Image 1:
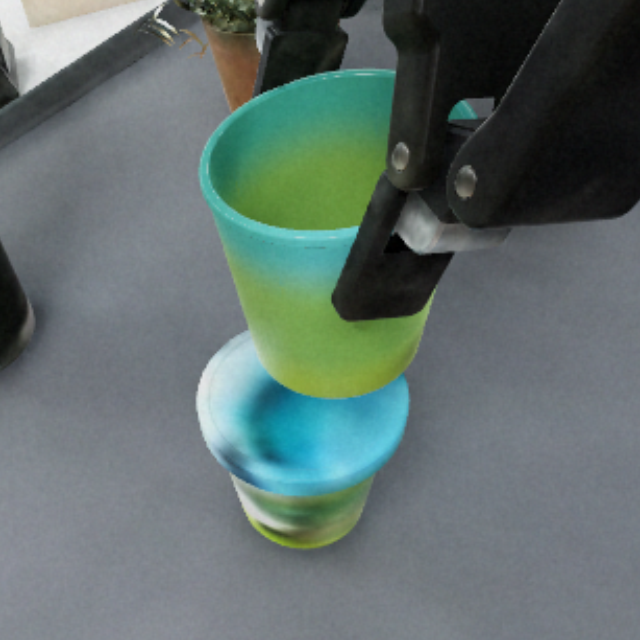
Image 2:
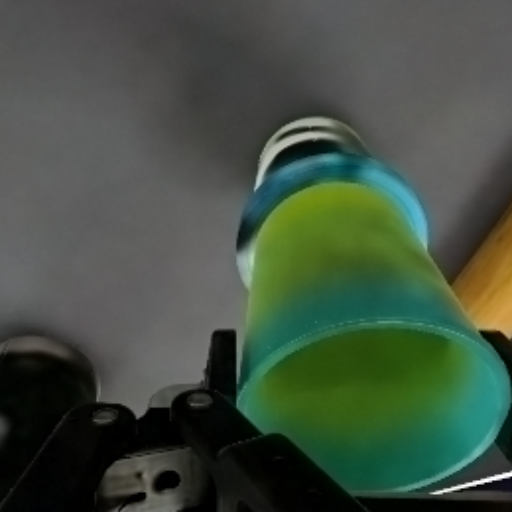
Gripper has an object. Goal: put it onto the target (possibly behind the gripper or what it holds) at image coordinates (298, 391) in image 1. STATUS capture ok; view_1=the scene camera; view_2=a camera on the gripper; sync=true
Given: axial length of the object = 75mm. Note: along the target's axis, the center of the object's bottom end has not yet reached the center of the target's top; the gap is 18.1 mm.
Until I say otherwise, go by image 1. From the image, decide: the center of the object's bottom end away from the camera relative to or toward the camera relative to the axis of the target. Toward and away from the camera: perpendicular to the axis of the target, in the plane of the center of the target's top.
away

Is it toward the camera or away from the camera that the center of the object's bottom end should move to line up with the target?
toward

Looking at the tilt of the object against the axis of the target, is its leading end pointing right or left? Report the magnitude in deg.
right, 2 degrees
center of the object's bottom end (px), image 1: (334, 338)
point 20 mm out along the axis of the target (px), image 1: (297, 355)
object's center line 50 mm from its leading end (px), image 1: (332, 222)
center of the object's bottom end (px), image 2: (330, 247)
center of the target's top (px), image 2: (331, 253)
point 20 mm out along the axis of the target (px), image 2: (338, 284)
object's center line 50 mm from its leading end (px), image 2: (352, 350)
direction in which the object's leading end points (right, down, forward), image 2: [0.02, -0.64, 0.77]
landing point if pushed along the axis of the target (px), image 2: (324, 221)
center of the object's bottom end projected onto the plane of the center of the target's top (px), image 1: (332, 372)
